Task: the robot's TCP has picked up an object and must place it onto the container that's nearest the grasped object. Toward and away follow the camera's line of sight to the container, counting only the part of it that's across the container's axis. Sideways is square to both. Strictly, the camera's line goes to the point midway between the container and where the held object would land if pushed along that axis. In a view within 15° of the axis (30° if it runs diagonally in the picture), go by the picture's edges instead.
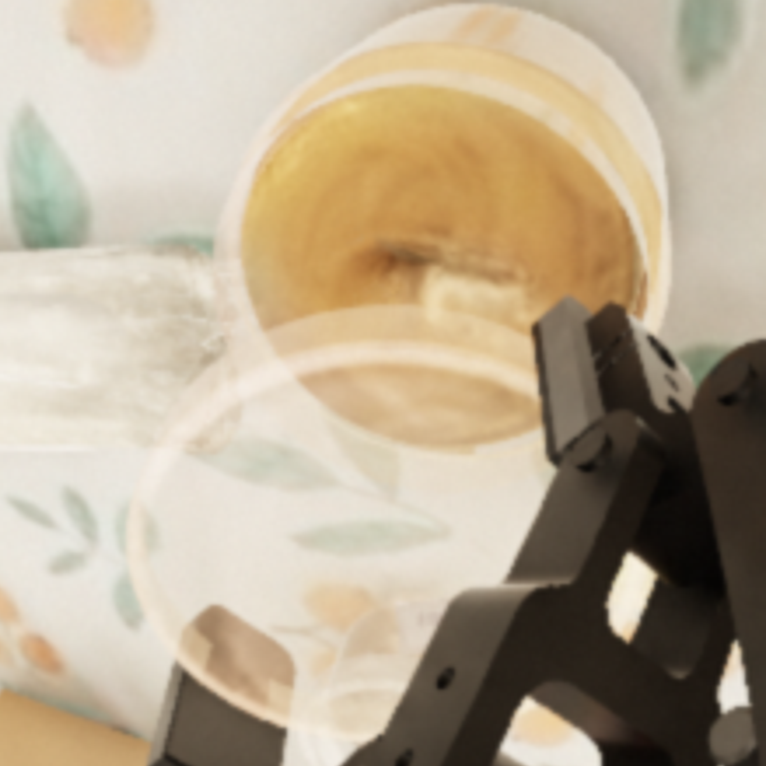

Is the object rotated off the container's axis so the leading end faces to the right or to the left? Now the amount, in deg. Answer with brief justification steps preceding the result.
Leading end at (391, 534)
10 mm back along its center line: (391, 575)
If it were straight, that would be at (377, 573)
The difference has a component of 14.1 px to the right
At about 6.5 px/mm, that's 14.1 / 6.5 = 2.2 mm
Its tail end leans asin(2.2 / 10) = 13° that way, so its leading end points to the left
Final answer: 13° left
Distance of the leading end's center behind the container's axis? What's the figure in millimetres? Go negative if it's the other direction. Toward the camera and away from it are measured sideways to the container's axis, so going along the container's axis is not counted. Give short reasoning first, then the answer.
Leading end at (391, 534), container at (431, 276)
Gap along the axis ≈ 34.9 mm
Pushed straight on, it lands at (431, 423)
Its miss has a component of 136.5 px away from the viewer
Scale that way ≈ 4.79 px/mm
Offset = 136.5 / 4.79 = 28.5 mm
Final answer: 28.5
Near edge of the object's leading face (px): (480, 317)
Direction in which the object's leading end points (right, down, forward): [-0.05, -0.54, 0.84]
